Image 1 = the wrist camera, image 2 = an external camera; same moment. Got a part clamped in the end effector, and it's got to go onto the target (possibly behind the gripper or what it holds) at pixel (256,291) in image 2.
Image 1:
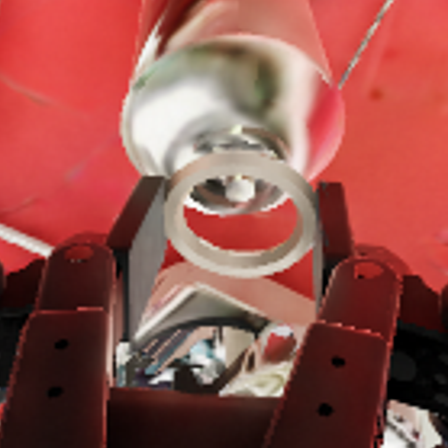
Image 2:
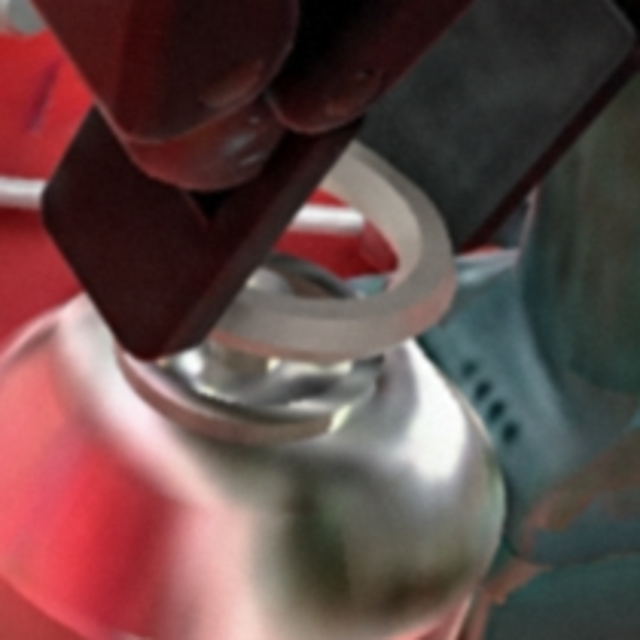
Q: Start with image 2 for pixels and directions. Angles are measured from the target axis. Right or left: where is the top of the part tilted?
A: right
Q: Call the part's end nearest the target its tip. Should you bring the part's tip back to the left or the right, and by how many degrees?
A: The right, 7°
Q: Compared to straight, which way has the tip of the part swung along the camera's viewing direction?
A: Toward the camera
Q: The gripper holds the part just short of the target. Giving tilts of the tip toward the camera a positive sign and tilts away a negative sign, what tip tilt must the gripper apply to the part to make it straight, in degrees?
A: -5°
